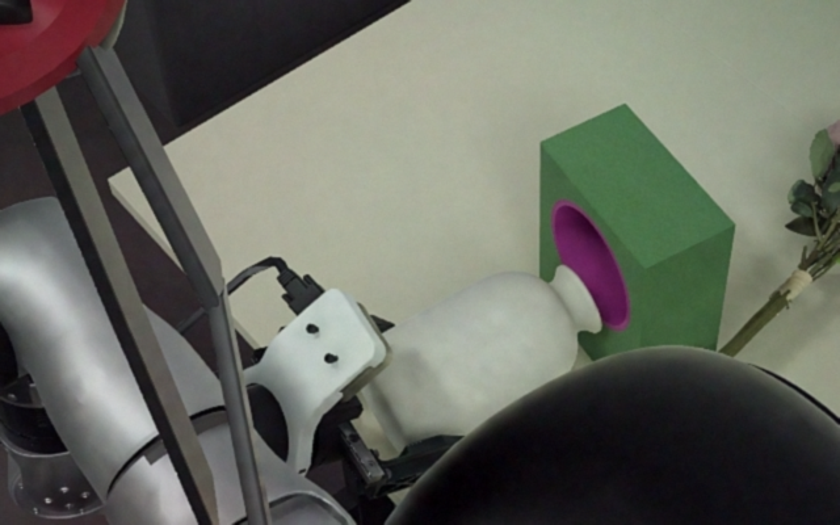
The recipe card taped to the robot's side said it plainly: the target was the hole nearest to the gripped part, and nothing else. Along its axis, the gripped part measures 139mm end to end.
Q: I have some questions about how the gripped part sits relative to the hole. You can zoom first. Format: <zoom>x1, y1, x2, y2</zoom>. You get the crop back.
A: <zoom>260, 65, 720, 525</zoom>
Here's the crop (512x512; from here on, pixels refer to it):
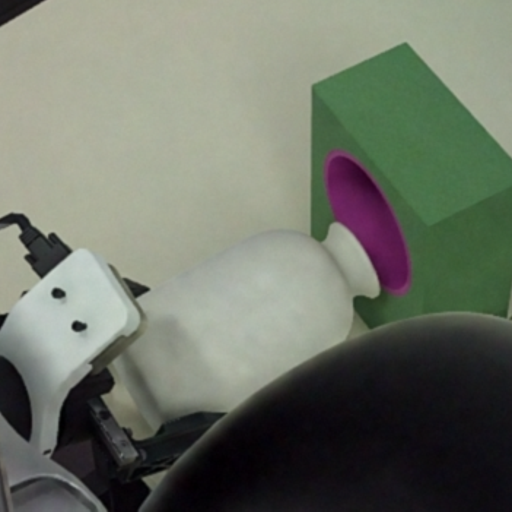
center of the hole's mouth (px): (366, 223)
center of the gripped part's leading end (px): (356, 258)
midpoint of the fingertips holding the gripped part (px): (194, 352)
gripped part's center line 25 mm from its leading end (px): (317, 281)
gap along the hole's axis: 5 mm
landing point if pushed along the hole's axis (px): (364, 255)

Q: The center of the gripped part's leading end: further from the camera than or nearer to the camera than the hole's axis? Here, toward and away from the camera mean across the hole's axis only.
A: further

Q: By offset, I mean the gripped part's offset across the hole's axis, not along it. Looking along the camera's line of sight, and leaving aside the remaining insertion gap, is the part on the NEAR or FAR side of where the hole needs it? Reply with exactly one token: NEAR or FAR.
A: FAR

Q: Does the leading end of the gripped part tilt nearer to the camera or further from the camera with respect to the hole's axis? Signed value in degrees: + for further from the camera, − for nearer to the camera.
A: -4

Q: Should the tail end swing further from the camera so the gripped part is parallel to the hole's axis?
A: no
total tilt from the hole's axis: 6°
